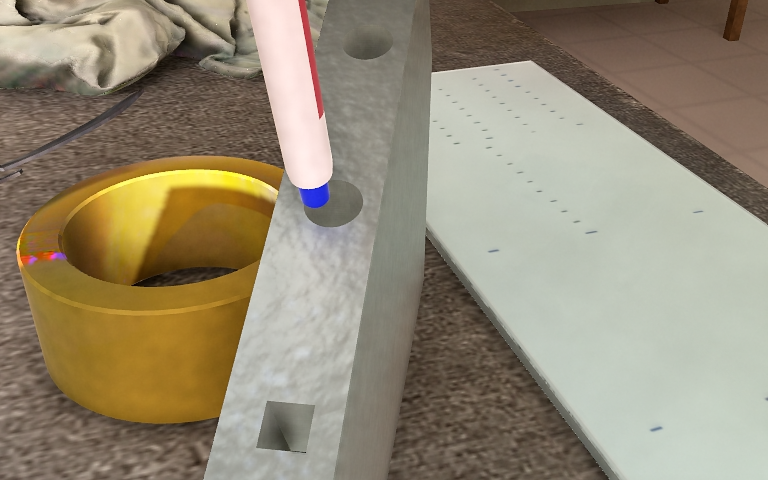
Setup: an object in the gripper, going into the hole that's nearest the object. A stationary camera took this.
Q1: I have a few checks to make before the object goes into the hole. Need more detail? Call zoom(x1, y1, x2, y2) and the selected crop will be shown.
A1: zoom(200, 50, 450, 300)
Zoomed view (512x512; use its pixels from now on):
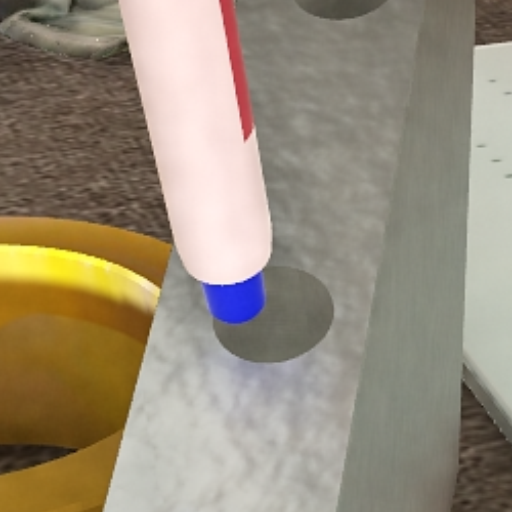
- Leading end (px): (237, 305)
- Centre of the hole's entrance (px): (273, 313)
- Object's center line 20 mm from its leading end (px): (211, 174)
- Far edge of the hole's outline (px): (262, 267)
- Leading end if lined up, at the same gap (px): (269, 298)
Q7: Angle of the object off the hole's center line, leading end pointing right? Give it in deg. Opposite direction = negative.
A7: -2
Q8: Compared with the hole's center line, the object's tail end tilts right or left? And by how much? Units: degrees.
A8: 2 deg right
